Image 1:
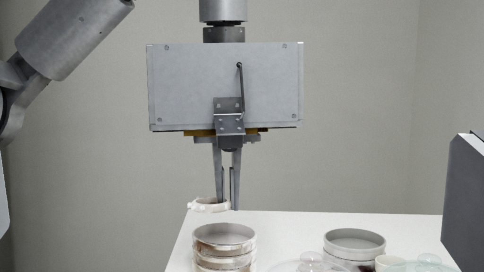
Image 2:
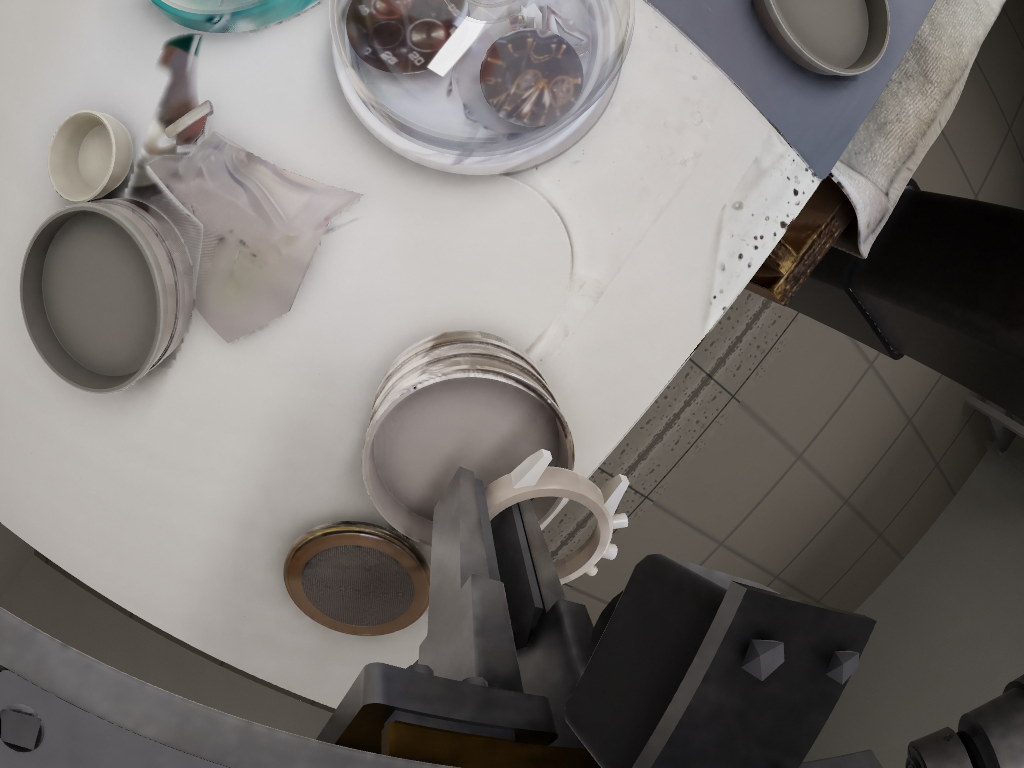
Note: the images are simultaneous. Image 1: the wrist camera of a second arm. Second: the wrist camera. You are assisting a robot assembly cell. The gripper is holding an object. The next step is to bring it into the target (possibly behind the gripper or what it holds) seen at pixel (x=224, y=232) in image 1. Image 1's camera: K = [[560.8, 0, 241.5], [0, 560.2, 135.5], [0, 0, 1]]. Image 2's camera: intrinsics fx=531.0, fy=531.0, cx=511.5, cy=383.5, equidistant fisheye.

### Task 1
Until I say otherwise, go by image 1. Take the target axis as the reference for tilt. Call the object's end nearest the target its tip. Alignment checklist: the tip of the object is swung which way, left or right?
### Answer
right
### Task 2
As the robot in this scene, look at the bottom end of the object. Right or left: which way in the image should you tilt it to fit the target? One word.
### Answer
left
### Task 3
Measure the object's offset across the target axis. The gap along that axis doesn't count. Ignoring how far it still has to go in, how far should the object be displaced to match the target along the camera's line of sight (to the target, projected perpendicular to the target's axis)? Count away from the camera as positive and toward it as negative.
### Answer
+9 mm
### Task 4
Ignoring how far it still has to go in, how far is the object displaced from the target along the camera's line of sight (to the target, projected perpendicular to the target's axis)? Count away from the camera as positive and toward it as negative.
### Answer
-9 mm
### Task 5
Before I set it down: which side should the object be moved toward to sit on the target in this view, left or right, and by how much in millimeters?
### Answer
Right, 14 millimeters
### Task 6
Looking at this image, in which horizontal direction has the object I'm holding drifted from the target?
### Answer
To the left.
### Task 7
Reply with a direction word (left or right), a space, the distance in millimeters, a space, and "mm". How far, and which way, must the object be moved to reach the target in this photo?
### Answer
right 14 mm
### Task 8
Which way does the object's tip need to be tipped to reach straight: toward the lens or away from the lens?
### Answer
Away from the lens, by 4.5°.
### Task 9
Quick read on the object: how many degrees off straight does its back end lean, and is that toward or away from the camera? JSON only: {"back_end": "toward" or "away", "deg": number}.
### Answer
{"back_end": "away", "deg": 4.5}
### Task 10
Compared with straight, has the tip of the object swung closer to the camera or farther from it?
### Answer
closer
